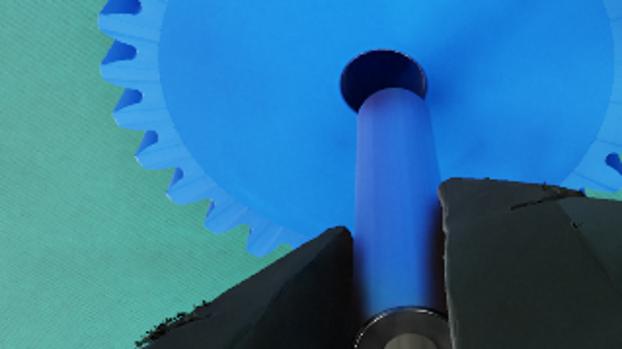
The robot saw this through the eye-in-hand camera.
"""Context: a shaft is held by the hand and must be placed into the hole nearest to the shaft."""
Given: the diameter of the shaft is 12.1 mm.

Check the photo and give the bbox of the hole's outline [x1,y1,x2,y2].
[343, 52, 424, 119]
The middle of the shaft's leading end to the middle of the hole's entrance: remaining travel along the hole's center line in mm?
6 mm
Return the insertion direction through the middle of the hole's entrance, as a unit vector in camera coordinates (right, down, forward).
[0.05, -0.50, 0.87]
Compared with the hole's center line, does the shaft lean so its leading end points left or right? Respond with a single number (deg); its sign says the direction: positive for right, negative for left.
-2
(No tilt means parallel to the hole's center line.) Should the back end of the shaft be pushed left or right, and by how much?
Left, 2°
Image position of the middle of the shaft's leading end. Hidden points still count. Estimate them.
[394, 120]
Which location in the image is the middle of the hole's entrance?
[383, 86]
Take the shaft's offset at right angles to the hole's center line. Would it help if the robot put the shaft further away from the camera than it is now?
No
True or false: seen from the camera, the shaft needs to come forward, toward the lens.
True
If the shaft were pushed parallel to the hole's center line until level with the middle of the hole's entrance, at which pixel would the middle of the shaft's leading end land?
[394, 99]
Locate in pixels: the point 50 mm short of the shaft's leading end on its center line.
[409, 334]
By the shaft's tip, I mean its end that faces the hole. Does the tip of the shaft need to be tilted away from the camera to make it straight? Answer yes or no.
no
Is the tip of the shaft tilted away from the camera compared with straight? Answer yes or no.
yes
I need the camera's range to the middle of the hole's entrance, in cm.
13.3 cm
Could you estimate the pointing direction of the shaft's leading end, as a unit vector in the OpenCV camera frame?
[0.01, -0.32, 0.95]
